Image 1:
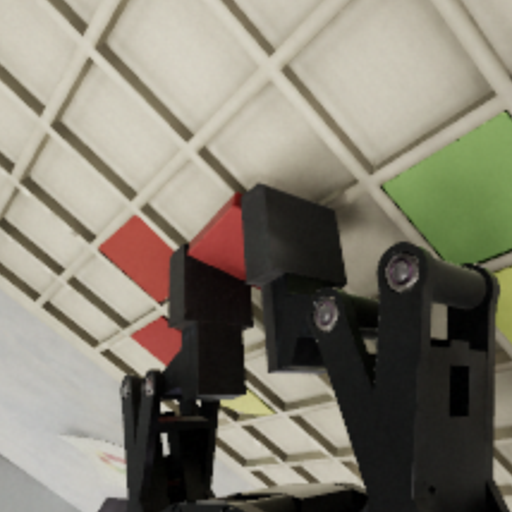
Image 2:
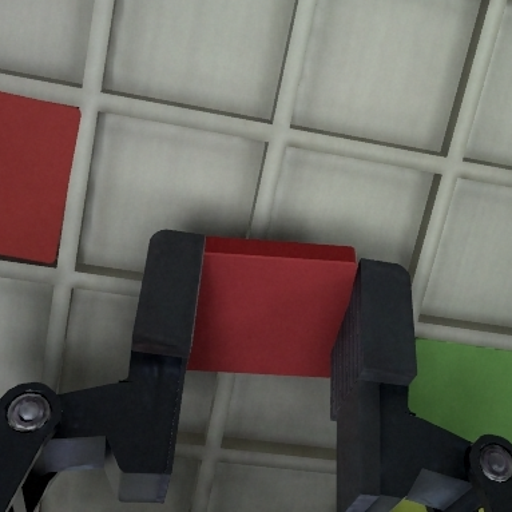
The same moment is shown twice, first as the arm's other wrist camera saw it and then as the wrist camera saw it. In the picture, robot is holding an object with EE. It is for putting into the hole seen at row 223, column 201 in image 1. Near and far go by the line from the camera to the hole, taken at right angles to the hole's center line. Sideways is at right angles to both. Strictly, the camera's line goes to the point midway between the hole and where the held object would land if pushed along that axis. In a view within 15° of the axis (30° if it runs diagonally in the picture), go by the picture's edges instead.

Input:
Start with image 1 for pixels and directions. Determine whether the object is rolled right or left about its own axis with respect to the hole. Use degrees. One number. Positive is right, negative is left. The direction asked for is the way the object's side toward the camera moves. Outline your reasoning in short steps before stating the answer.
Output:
Across its leading end, its midline runs from (208, 221) to (305, 263)
Matched to the hole, that would run from (212, 218) to (301, 266)
So it's rolled about 7° left
Answer: -7
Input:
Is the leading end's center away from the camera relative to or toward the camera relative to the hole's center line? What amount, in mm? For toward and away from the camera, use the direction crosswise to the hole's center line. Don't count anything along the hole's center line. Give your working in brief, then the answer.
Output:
Image 1: leading end at (259, 243), hole at (201, 223)
Image 2: leading end at (263, 302), hole at (170, 207)
Let g be the gap along the axis, d the offset away from image 1's camera, and s the offset to the right in image 1
s ≈ 14.1 mm
In image 1 it looks -4.7 mm out along the axis: 0.75 g + 0.66 d - 0.05 s = -4.7
In image 2 it looks 15.7 mm across the axis (right is positive): -0.99 d + 0.14 s = 15.7
Solving: g = 6.9 mm, d = -13.9 mm
Answer: Toward, 13.9 mm
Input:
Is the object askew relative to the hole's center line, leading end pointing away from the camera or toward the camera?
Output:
Toward
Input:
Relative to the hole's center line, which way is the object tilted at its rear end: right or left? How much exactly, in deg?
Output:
Right, 20 degrees
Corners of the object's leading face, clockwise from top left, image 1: (236, 190), (339, 240), (276, 283), (185, 246)
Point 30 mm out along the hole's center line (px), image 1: (132, 306)
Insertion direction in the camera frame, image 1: [0.34, -0.61, 0.72]
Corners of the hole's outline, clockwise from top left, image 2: (97, 110), (269, 141), (237, 295), (73, 272)
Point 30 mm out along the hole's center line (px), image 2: (163, 283)
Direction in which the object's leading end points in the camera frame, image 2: [-0.03, -0.60, 0.80]
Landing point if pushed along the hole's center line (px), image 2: (259, 284)
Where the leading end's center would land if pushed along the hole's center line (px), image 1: (270, 226)
